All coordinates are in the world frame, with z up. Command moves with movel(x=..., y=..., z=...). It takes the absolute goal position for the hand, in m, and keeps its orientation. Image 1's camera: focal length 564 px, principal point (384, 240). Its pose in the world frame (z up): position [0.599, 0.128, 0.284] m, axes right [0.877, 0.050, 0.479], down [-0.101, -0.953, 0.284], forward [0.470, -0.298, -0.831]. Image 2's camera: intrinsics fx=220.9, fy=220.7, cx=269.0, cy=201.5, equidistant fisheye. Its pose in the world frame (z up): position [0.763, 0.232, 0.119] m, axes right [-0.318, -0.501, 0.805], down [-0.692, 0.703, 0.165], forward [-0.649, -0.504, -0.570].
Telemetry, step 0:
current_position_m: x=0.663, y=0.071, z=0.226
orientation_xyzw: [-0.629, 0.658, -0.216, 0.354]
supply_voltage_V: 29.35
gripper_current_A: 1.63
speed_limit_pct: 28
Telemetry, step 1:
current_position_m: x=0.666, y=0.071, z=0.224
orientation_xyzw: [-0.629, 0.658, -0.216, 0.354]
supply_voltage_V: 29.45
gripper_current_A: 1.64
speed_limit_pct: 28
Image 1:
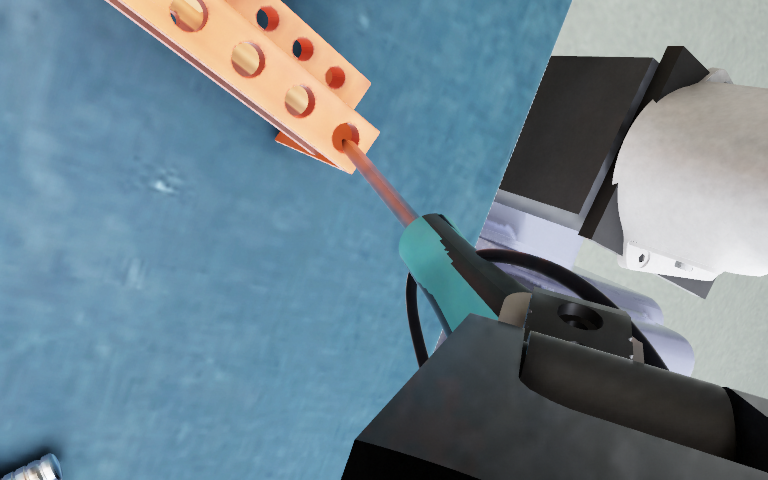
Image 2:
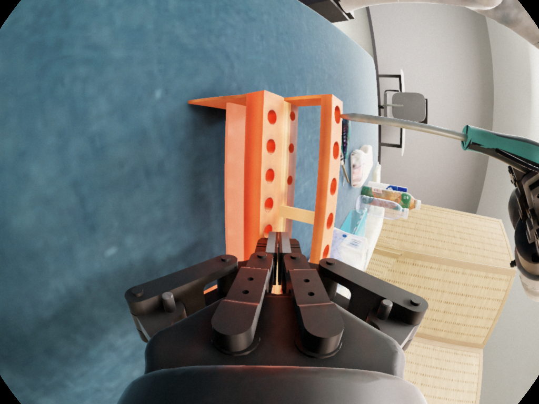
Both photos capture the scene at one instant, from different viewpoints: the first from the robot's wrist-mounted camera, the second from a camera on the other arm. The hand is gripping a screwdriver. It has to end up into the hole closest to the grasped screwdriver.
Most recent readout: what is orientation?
[-0.629, 0.658, -0.216, 0.354]
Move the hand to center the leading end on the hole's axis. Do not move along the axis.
movel(x=0.667, y=0.072, z=0.224)
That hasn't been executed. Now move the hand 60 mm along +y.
movel(x=0.666, y=0.131, z=0.224)
